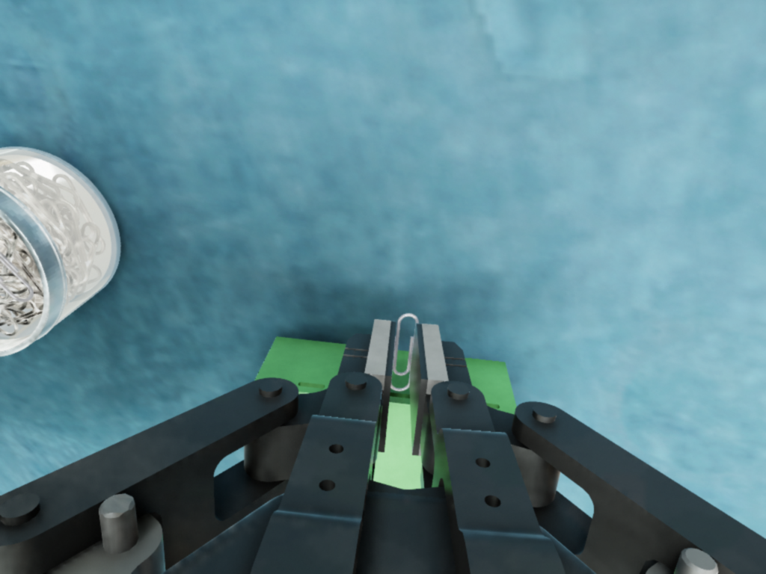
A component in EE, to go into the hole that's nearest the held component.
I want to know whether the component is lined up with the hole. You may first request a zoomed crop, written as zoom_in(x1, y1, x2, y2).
zoom_in(330, 320, 450, 440)
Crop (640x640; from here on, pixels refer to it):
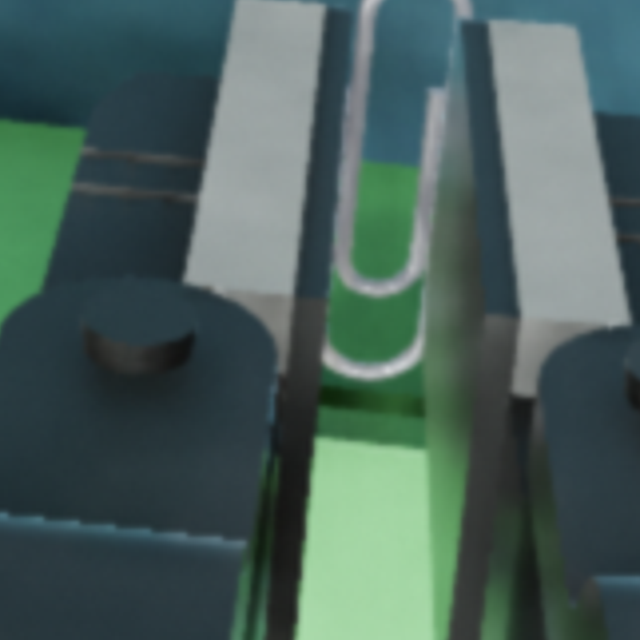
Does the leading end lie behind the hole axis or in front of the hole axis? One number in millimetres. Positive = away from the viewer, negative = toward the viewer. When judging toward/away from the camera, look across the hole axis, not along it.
+0.2
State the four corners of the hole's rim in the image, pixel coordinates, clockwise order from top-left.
[295, 382], [435, 398], [435, 419], [293, 403]
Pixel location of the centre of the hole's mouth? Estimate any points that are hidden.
[365, 400]
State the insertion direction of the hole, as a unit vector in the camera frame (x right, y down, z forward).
[-0.09, 0.90, 0.43]
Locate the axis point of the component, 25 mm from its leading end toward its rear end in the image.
[405, 25]
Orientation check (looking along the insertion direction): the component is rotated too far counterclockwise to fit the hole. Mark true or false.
True
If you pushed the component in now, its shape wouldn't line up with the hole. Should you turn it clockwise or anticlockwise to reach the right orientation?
Turn it clockwise.
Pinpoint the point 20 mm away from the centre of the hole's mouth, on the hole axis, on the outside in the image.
[399, 123]
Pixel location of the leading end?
[367, 378]
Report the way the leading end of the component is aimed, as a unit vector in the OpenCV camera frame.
[-0.07, 0.90, 0.44]
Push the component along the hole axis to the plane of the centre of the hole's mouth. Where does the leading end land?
[364, 398]
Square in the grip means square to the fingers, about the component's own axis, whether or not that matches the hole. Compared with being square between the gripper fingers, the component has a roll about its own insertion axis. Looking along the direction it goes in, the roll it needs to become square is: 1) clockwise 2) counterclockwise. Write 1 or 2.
1
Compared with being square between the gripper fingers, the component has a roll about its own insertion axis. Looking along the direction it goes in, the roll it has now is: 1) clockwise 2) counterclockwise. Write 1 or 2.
2
